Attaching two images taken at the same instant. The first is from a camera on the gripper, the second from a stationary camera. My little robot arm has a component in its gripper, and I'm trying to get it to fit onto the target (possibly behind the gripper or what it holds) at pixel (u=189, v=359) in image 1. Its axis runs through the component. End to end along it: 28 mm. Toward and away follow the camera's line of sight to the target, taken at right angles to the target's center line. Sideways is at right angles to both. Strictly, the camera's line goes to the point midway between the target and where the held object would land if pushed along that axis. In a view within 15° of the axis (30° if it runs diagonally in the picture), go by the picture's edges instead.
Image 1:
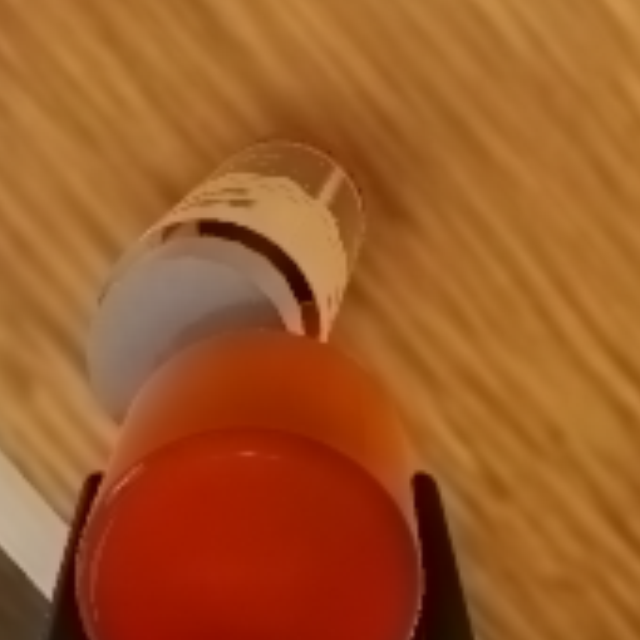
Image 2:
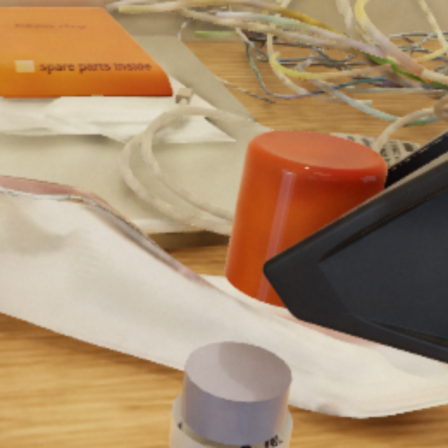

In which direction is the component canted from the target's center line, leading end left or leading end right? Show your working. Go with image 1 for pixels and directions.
Leading end at (262, 467)
20 mm back along its center line: (257, 557)
If it were straight, that would be at (232, 554)
The difference has a component of 23.4 px right
At about 12.56 px/mm, that's 23.4 / 12.56 = 1.9 mm
Its back end leans asin(1.9 / 20) = 5° that way, so its leading end points left
Final answer: left
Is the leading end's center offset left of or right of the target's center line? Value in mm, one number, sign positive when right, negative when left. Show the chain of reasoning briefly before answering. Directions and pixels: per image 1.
Leading end at (262, 467), target at (189, 359)
Gap along the axis ≈ 17.6 mm
Pushed straight on, it lands at (282, 407)
Its miss has a component of 104.9 px right
Scale that way ≈ 9.65 px/mm
Offset = 104.9 / 9.65 = 10.9 mm
Final answer: 10.9
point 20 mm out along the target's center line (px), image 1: (152, 421)
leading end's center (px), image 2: (290, 282)
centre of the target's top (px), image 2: (238, 370)
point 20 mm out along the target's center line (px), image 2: (251, 284)
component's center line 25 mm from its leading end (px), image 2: (316, 161)
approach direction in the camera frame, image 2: [-0.05, 0.83, 0.55]
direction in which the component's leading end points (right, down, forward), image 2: [-0.10, 0.87, 0.48]
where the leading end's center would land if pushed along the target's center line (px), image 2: (277, 355)
